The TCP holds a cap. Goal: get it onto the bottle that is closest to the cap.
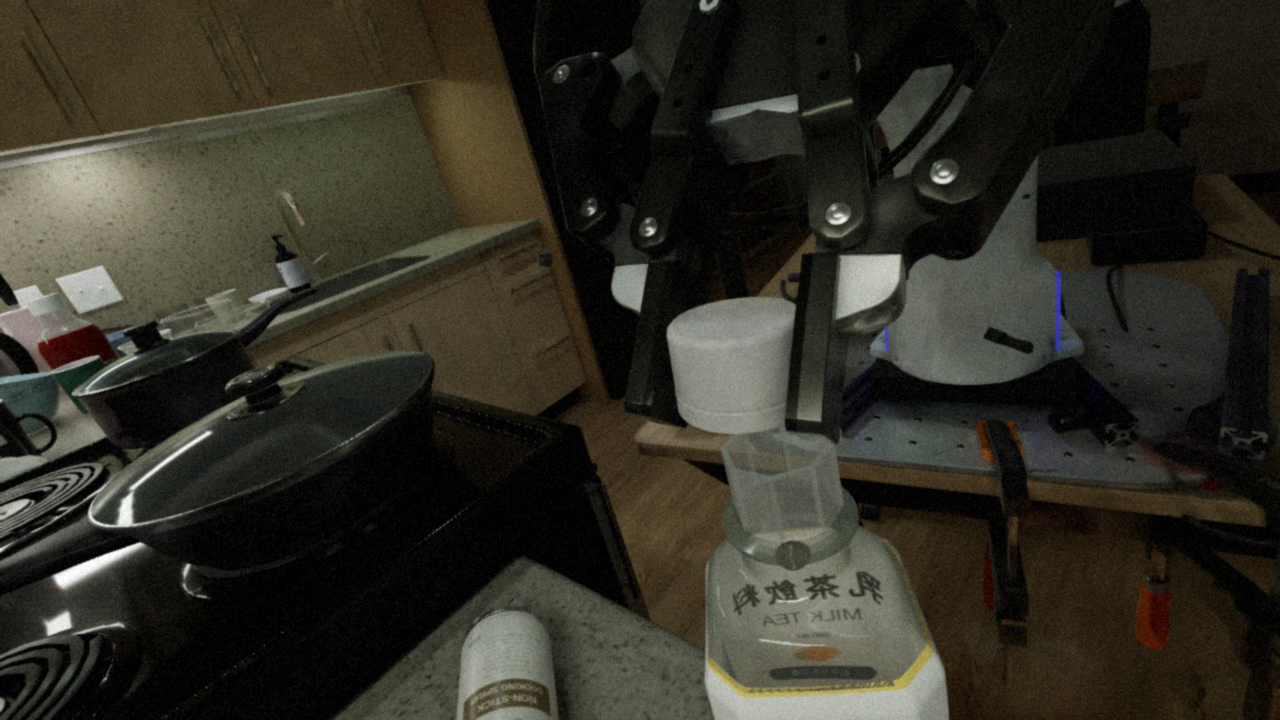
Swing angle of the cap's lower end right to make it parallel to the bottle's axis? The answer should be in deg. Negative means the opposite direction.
3.1
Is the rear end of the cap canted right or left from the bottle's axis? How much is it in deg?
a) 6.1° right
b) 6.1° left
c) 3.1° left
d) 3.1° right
d
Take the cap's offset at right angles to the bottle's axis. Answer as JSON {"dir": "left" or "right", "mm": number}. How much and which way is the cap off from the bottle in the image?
{"dir": "left", "mm": 5.1}
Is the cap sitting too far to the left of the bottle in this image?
Yes
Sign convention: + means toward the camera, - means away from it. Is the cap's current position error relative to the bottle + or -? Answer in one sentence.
The error is -.
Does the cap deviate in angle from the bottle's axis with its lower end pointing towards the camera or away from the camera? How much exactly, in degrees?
Away, 0.6°
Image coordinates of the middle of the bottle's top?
(775, 445)
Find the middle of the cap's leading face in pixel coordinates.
(744, 401)
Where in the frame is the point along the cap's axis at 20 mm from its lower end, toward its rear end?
(733, 324)
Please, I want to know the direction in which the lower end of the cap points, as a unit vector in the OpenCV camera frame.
[0.20, 0.89, 0.41]
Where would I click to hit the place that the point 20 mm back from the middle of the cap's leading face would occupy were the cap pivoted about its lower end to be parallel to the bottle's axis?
(728, 325)
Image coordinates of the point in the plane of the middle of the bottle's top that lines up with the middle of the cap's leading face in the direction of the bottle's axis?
(751, 437)
